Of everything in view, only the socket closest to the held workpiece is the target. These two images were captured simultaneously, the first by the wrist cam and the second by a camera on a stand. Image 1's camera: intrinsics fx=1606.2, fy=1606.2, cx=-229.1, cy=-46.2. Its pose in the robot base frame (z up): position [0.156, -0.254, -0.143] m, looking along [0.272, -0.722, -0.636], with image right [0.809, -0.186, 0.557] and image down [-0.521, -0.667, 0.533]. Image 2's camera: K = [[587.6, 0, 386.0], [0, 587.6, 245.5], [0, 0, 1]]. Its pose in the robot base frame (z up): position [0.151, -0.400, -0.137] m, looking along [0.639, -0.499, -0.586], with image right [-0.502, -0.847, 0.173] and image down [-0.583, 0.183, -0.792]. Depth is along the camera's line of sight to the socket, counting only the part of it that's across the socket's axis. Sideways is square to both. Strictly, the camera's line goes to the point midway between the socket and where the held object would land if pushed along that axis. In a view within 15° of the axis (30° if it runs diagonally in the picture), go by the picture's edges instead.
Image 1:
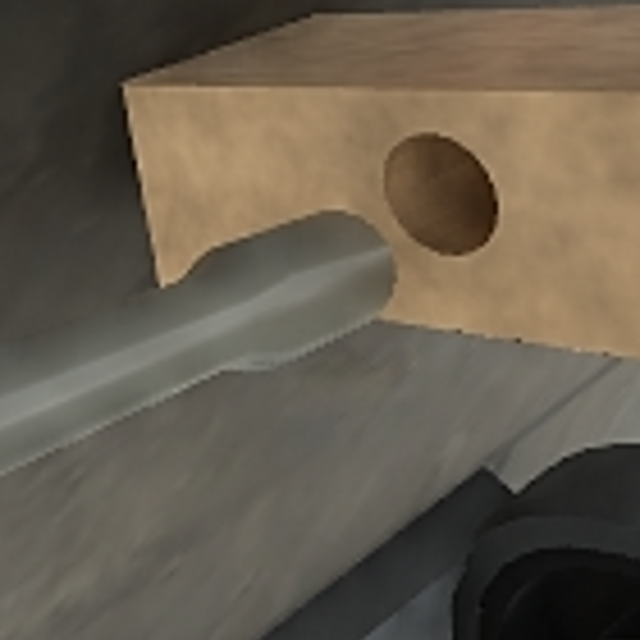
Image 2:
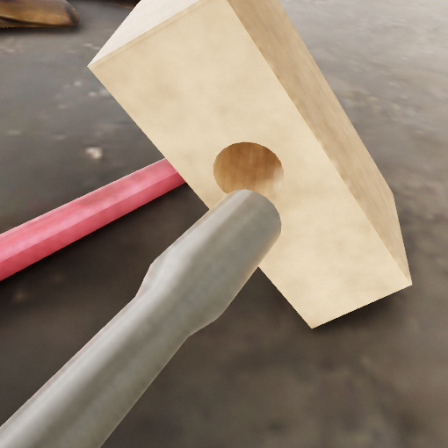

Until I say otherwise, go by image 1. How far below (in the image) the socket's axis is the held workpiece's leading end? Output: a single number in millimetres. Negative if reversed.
2.7
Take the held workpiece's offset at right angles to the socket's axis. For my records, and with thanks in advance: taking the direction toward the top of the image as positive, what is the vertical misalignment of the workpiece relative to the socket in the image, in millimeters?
-2.7 mm
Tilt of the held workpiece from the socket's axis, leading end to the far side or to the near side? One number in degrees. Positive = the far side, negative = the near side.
18.9
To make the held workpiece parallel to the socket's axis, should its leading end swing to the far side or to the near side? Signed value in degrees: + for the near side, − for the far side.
18.9
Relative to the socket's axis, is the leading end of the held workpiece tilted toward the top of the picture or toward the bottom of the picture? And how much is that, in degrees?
Down, 1.6°
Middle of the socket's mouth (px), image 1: (438,194)
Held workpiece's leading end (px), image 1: (338,267)
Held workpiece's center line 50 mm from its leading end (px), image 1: (150,345)
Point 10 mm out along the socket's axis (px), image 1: (393,216)
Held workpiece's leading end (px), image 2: (249,221)
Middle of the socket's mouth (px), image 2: (248,173)
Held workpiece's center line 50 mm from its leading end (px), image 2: (111,372)
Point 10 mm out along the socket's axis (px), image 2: (245,195)
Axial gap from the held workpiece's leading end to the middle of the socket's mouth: 23.2 mm
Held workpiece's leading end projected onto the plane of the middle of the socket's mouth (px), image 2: (256,166)
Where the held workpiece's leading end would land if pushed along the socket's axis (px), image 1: (446,214)
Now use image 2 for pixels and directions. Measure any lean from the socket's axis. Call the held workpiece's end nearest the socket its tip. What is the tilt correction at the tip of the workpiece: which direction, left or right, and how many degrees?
Left, 17.9°
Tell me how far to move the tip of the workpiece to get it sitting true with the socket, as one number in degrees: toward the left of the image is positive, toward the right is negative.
17.9°
